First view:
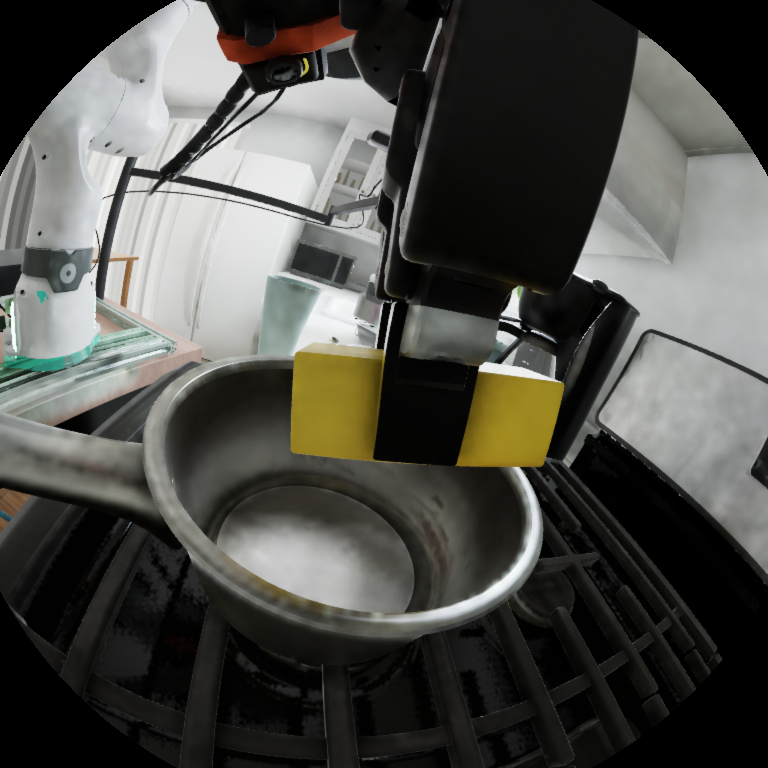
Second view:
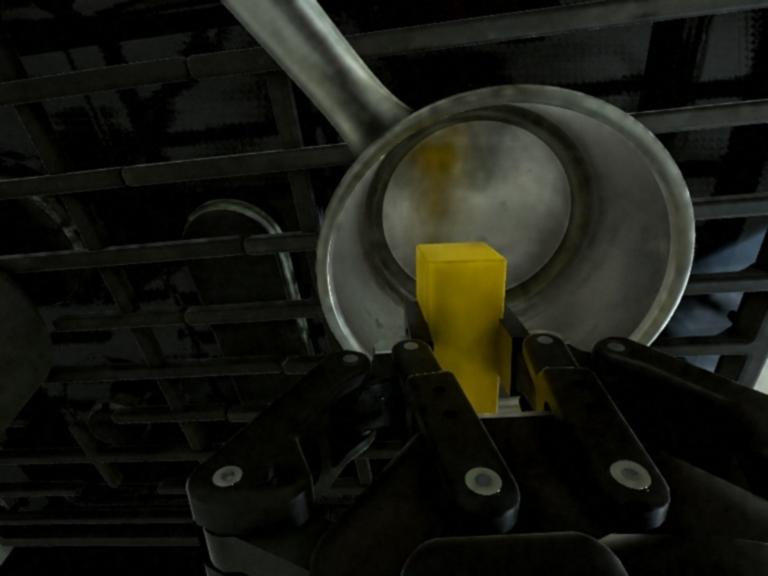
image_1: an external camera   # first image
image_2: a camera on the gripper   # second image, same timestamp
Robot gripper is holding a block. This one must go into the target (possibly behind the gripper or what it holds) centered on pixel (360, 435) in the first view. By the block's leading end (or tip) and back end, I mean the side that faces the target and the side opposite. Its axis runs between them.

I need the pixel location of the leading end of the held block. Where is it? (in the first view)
x=421, y=446
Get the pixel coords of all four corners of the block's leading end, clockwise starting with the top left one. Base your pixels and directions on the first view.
x=306, y=420, x=508, y=436, x=543, y=467, x=289, y=454
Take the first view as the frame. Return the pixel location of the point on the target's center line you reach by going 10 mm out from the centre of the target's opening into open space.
x=369, y=413
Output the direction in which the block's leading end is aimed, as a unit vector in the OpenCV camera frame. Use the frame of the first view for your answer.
[-0.12, 0.97, 0.21]
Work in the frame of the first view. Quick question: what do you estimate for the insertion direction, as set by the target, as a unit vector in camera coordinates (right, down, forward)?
[-0.35, 0.89, 0.31]
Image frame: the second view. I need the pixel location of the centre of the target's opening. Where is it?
x=495, y=283
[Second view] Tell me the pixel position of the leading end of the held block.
x=448, y=332
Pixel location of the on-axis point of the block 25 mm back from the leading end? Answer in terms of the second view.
x=462, y=360
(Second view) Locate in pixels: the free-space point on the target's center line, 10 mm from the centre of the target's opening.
x=499, y=295
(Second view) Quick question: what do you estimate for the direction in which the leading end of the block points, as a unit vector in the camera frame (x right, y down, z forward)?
[-0.06, -0.31, 0.95]
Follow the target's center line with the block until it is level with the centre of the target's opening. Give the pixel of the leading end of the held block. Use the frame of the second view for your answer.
x=446, y=314
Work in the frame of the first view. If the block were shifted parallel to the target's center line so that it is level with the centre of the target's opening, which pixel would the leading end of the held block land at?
x=405, y=477
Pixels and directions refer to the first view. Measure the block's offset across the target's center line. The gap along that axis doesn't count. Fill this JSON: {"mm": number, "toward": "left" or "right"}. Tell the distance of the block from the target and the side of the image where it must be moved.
{"mm": 20.8, "toward": "left"}
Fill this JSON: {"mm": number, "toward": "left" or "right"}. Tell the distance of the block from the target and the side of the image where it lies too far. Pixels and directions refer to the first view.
{"mm": 20.8, "toward": "right"}
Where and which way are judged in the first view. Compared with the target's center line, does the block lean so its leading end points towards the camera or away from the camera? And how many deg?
Towards, 4 deg
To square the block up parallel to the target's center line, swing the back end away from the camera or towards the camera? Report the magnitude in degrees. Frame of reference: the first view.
Towards, 4 deg
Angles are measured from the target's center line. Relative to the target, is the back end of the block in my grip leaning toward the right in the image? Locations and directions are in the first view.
No
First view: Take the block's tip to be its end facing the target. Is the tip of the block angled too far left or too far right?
Too far right
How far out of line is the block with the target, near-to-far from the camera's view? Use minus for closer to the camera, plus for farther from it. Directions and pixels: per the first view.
-15.1 mm
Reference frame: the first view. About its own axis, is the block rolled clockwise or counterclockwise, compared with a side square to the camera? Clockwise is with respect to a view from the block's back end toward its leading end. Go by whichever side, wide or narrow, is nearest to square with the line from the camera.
Counterclockwise
